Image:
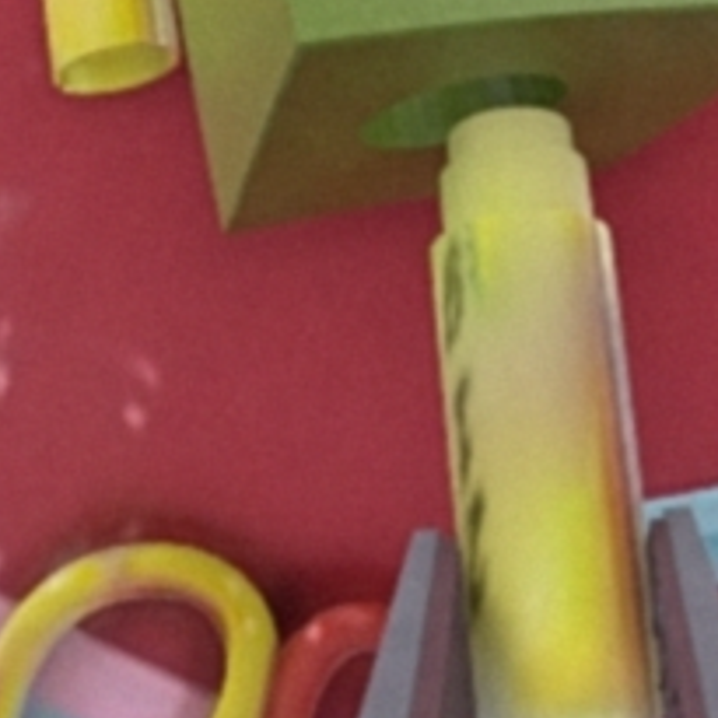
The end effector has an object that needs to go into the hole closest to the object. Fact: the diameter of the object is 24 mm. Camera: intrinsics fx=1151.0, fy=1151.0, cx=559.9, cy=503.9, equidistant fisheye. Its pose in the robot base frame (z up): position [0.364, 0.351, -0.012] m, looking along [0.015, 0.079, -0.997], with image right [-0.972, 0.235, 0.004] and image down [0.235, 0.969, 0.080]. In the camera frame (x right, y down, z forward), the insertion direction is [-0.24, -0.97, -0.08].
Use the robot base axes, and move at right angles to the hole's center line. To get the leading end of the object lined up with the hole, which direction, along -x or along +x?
+x
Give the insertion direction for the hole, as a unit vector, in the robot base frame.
[0.00, -1.00, 0.00]
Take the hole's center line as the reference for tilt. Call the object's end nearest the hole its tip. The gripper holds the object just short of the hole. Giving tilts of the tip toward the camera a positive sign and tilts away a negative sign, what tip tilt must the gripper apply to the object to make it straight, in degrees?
+12°
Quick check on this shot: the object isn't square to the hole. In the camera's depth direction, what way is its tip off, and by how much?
Away from the camera, 12°
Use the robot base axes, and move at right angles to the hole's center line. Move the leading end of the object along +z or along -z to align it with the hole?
+z
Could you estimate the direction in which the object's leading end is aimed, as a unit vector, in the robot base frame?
[-0.12, -0.97, -0.20]
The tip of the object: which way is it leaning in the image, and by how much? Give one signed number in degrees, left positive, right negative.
-7°
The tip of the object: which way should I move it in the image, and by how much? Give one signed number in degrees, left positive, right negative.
7°
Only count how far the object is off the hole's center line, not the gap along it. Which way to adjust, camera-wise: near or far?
Near.
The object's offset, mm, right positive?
5.1 mm
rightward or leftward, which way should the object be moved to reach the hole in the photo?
leftward
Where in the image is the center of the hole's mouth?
[464, 113]
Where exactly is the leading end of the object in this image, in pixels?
[508, 135]
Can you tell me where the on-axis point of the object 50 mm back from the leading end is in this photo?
[546, 488]
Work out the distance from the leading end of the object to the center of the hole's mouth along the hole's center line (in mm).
2.3 mm
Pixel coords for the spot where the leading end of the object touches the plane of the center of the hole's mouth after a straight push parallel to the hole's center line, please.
[505, 120]
